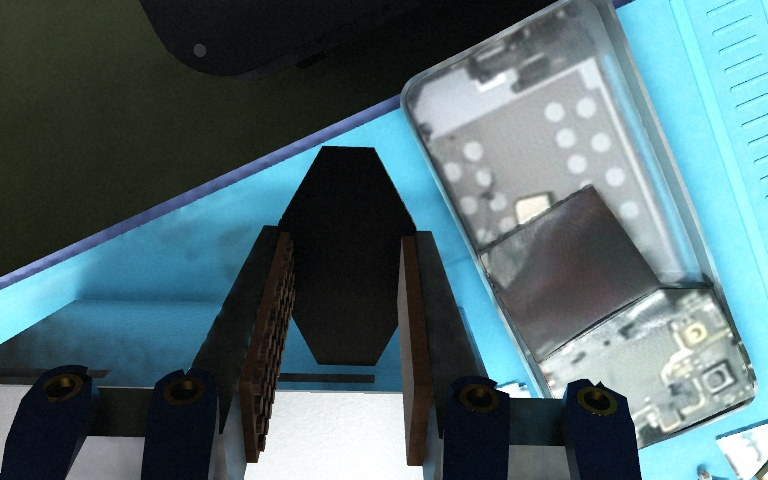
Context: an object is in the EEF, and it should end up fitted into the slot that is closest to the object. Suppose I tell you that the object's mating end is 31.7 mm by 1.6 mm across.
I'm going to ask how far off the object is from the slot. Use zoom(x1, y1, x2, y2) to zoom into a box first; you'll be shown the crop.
zoom(140, 50, 560, 470)
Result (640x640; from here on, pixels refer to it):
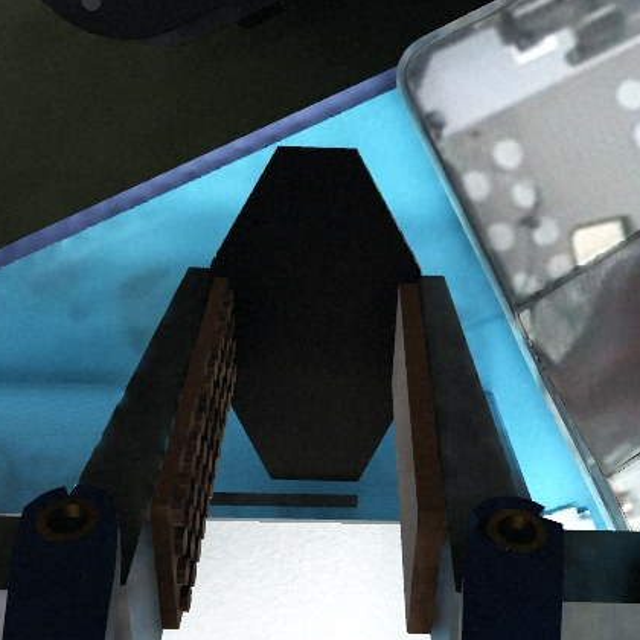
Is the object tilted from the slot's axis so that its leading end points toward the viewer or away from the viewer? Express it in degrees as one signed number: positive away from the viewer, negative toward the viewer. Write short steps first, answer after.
If it were straight, the object would be seen about 66° from end-on
It's seen about 49° from end-on
Its rear end leans 66 - 49 = 17° toward the viewer, so its leading end points away from the viewer
Answer: 17
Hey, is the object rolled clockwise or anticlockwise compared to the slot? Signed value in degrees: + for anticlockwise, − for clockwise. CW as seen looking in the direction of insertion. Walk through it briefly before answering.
Across its leading end, its midline runs from [268, 476] to [361, 479]
Matched to the slot, that would run from [268, 475] to [361, 479]
So it's rolled about 1° anticlockwise
Answer: 1
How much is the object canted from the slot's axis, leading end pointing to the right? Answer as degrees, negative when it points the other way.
0
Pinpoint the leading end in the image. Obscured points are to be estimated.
[314, 477]
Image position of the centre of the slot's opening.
[261, 499]
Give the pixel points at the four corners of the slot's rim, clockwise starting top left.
[169, 491], [357, 494], [357, 508], [162, 504]
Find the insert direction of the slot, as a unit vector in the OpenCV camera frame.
[-0.01, 0.98, 0.21]
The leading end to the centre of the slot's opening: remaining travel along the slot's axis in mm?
4.2 mm
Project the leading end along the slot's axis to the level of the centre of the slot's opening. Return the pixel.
[314, 498]
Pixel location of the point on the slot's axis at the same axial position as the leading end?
[261, 478]
